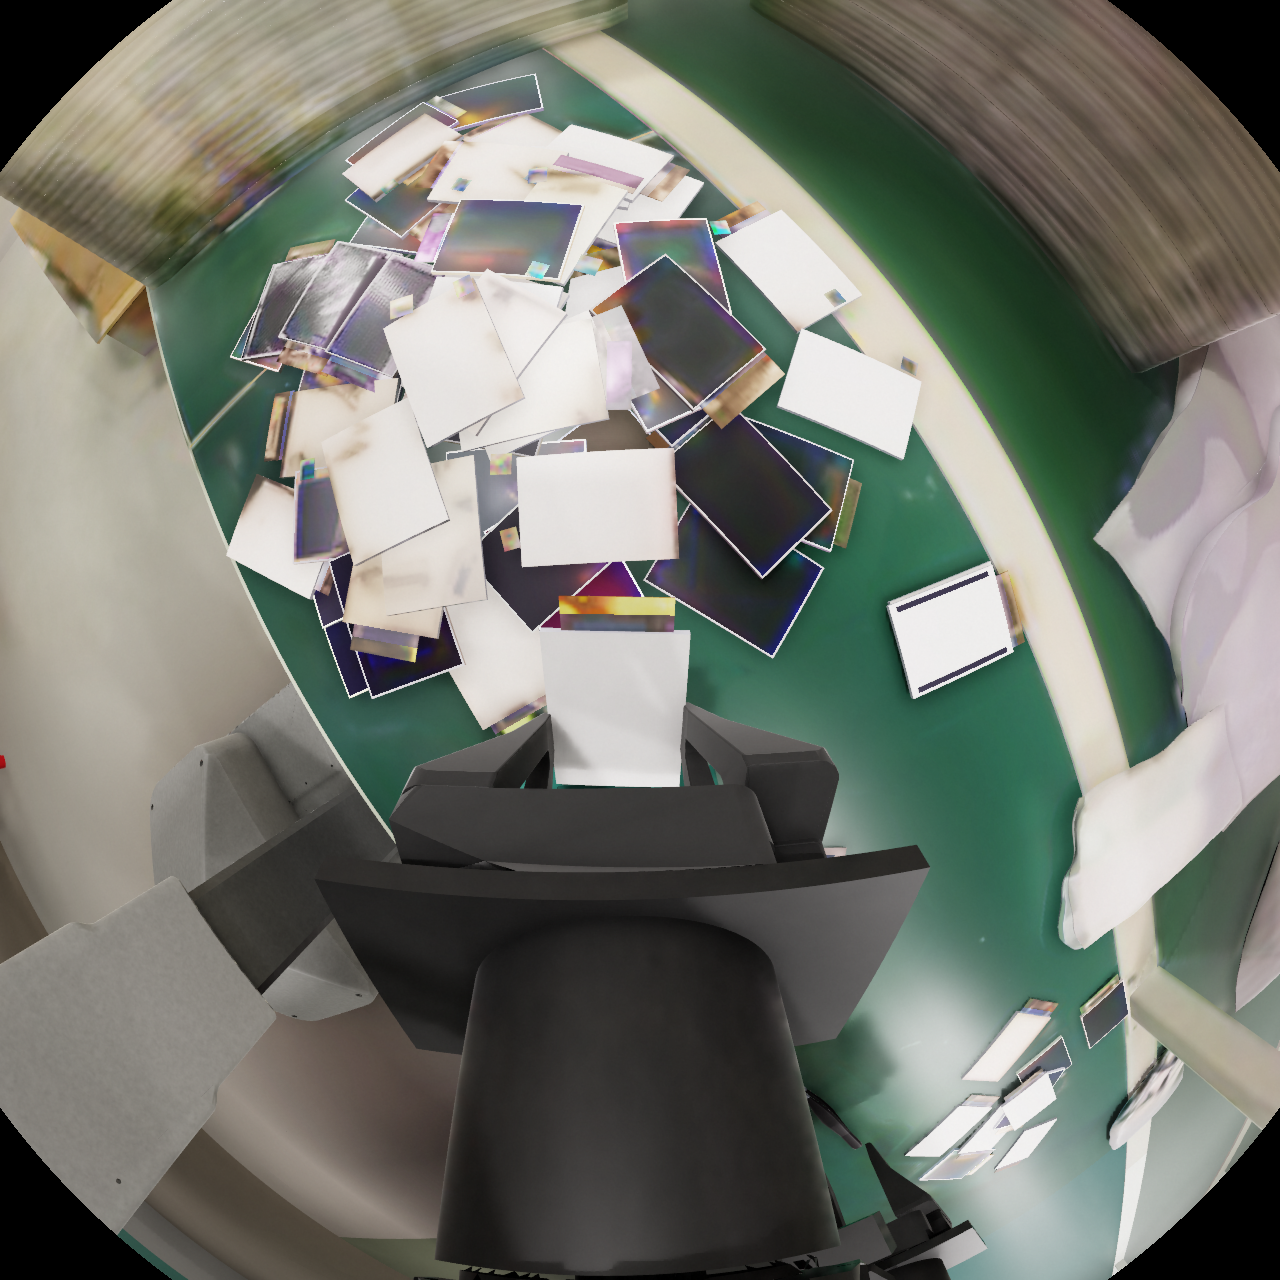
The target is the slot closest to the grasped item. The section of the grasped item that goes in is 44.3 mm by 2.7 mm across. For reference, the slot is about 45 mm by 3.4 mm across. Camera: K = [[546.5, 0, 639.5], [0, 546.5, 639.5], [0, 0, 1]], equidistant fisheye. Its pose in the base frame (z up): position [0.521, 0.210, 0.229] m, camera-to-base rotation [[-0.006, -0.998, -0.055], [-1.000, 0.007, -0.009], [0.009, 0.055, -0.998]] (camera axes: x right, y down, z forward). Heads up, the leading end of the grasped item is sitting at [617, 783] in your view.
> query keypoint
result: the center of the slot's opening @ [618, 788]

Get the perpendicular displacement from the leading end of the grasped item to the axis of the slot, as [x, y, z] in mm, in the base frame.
[0.8, 0.0, -2.6]
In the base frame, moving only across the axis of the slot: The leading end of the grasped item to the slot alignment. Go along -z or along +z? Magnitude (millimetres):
3 mm -z
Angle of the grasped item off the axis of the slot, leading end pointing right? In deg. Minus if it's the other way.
-0.6
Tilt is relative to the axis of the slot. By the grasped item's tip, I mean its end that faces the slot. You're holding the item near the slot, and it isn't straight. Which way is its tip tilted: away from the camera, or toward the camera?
away
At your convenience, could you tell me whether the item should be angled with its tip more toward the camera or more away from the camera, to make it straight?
Toward
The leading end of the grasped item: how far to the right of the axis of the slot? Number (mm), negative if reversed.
0
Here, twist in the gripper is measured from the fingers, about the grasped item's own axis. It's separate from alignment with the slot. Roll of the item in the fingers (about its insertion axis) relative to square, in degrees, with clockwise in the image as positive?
4.0°
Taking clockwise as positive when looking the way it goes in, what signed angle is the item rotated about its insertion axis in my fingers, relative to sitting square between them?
4.0°
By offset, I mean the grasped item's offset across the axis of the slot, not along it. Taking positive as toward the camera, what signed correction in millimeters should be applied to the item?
-3 mm
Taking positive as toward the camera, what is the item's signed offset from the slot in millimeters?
+3 mm
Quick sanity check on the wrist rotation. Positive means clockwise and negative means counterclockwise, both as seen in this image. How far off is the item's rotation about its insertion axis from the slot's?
1.9°
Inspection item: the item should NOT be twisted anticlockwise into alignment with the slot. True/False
False
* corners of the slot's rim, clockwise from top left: [557, 785], [678, 785], [679, 790], [556, 791]
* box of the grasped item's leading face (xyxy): [557, 778, 677, 787]
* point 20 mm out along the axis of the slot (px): [616, 742]
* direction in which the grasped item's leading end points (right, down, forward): [-0.02, 0.86, 0.52]
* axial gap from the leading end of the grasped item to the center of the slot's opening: 4 mm
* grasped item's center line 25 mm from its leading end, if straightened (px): [615, 723]
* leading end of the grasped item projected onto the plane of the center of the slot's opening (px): [617, 793]
